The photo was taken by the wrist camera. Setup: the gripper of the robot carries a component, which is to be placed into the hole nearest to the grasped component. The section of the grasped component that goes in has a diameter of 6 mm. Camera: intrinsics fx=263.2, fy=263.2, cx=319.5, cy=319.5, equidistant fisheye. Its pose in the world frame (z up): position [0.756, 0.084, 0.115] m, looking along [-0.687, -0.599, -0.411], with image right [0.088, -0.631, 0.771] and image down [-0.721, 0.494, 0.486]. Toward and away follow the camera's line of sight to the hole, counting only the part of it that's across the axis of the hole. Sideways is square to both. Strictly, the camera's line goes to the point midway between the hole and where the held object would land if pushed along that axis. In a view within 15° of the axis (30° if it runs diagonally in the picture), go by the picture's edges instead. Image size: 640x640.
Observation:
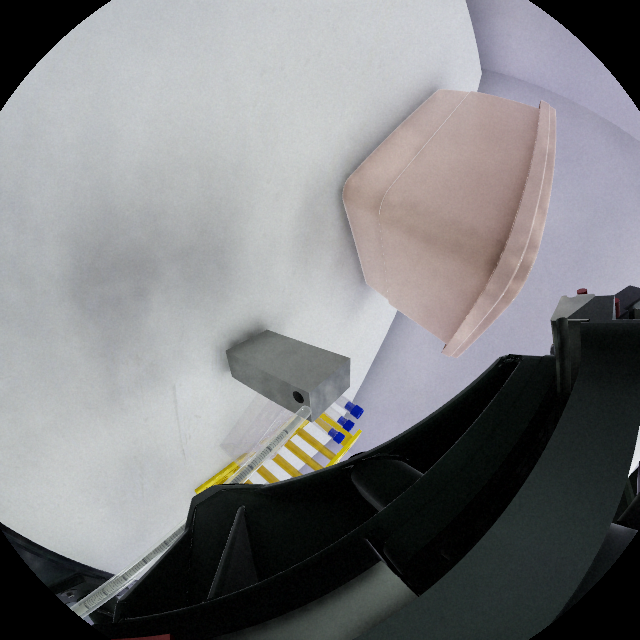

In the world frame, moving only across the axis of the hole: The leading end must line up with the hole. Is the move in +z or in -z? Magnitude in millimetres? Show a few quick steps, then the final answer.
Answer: Move down in the image ≈ -8.1 mm, along [-0.34, 0.07, 0.94]
Move away from the camera ≈ 7.4 mm, along [-0.92, 0.18, -0.34]
z: -8.1 × 0.94 + 7.4 × -0.34 = -10.1 mm
So: -z, 10.1 mm
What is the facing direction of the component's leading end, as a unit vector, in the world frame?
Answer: [-0.18, -0.98, -0.09]
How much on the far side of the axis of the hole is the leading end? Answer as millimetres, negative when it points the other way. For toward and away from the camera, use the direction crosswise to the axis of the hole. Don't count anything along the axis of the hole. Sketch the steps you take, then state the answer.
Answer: Leading end at (308, 408), hole at (298, 397)
Gap along the axis ≈ 4.6 mm
Pushed straight in, it lands at (313, 403)
Its miss has a component of 7.3 px towards the camera
Scale that way ≈ 0.99 px/mm
Offset = 7.3 / 0.99 = 7.4 mm
So: -7.4
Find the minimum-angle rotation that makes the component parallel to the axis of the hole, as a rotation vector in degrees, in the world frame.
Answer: [-5, 1, -1]
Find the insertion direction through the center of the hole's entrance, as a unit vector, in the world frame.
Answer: [-0.19, -0.98, 0.00]
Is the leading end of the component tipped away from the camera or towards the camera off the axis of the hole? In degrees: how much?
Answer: Away, 1 deg
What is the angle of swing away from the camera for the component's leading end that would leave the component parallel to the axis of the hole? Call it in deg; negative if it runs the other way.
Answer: -1
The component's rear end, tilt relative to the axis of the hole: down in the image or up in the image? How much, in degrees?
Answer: Down, 5 deg
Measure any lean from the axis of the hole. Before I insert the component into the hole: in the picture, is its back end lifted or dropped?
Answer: Dropped
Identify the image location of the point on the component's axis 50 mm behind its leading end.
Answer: (242, 475)
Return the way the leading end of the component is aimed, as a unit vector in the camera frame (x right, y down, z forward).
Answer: [0.54, -0.39, 0.75]
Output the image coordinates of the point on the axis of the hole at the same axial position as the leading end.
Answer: (292, 401)
